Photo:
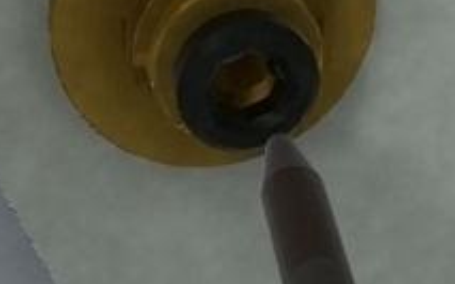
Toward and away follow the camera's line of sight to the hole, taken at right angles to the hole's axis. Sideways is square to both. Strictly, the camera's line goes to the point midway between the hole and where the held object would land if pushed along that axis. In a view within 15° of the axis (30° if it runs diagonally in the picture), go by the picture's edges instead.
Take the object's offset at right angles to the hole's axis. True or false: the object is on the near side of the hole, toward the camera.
False
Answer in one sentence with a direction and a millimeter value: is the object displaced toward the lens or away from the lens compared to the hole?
It is displaced 7.2 mm away from the lens.
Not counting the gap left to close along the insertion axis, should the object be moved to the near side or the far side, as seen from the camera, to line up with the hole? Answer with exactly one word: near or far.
near
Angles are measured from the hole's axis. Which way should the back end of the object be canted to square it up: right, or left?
It should be canted right.
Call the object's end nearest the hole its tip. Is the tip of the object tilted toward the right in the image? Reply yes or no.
yes
